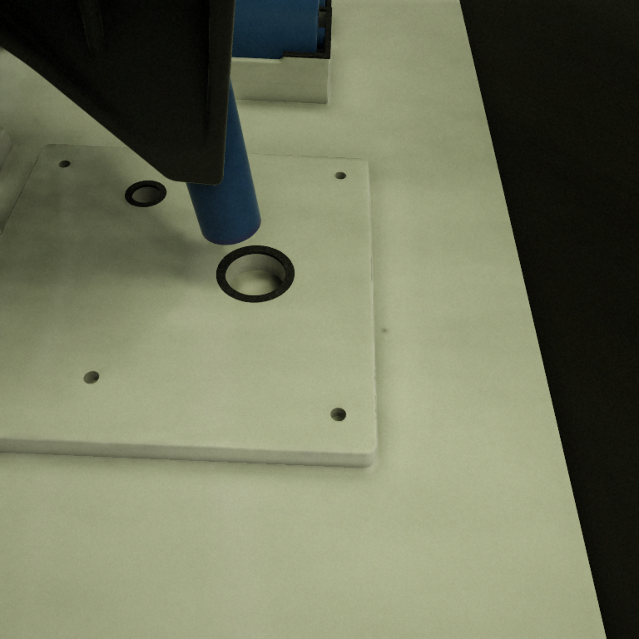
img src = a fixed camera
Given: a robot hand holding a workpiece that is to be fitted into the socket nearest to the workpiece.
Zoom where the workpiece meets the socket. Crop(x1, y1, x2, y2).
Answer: crop(150, 170, 310, 330)
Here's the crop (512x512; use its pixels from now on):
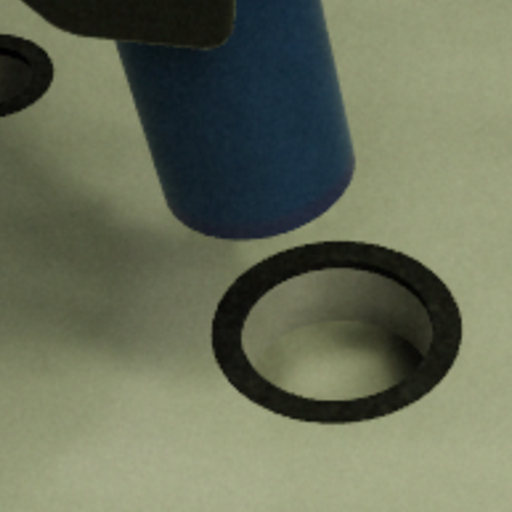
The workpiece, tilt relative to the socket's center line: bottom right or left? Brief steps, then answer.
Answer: Bottom at [260, 176]
10 mm back along its center line: [234, 81]
If it were straight, that would be at [251, 81]
The difference has a component of 17.1 px left
At about 12.86 px/mm, that's 17.1 / 12.86 = 1.3 mm
Its back end leans asin(1.3 / 10) = 7° that way, so its bottom points right
Answer: right
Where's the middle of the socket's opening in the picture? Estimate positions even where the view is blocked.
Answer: [337, 328]
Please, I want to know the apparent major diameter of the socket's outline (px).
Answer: 192 px
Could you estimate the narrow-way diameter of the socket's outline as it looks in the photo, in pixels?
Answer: 139 px
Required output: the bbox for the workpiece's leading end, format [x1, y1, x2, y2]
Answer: [164, 111, 356, 244]
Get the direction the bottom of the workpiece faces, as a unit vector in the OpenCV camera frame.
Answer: [0.10, 0.63, 0.77]
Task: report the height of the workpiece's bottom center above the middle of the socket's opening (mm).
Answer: 18.7 mm
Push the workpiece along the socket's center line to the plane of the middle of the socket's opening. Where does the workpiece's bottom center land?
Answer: [274, 331]
